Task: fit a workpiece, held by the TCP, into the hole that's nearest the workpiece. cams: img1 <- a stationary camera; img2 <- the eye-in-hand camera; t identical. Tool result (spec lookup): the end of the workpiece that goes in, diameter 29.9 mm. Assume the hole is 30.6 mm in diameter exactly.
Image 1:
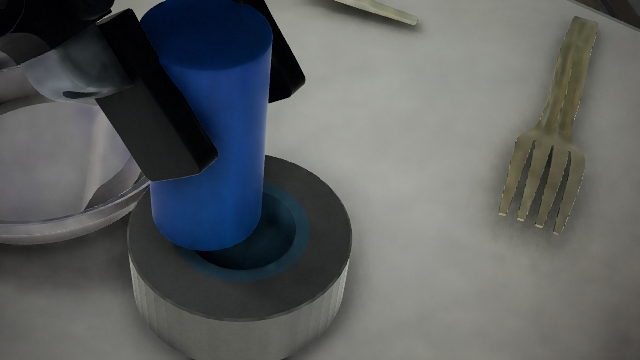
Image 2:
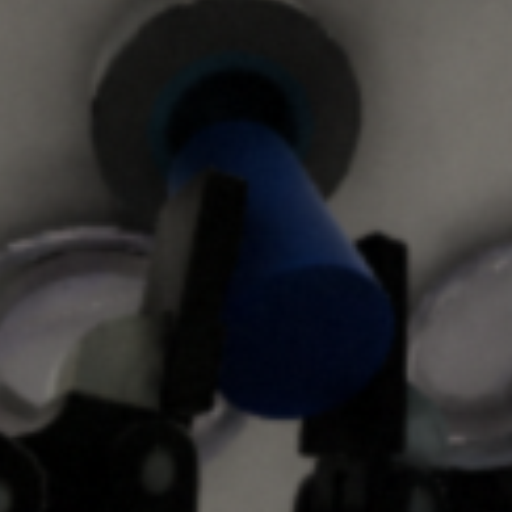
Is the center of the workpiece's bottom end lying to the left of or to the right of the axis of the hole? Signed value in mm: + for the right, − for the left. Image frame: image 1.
-9

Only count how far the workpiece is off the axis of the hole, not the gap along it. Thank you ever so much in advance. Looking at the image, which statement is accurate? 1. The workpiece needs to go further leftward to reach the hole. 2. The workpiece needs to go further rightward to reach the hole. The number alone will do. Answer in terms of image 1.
2

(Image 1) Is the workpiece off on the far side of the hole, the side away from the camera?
Yes

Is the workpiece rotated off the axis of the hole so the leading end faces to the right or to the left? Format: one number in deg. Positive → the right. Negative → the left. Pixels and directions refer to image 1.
-1
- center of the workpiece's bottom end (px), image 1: x=207, y=209
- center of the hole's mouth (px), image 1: x=241, y=227
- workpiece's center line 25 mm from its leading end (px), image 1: x=207, y=143
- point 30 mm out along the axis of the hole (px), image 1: x=243, y=148
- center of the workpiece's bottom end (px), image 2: x=233, y=181
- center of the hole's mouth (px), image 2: x=233, y=133
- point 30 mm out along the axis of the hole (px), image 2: x=259, y=193
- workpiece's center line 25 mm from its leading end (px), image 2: x=256, y=234
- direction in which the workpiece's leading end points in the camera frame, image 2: [-0.25, -0.43, 0.87]
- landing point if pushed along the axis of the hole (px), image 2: x=230, y=172
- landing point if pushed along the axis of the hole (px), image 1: x=207, y=220
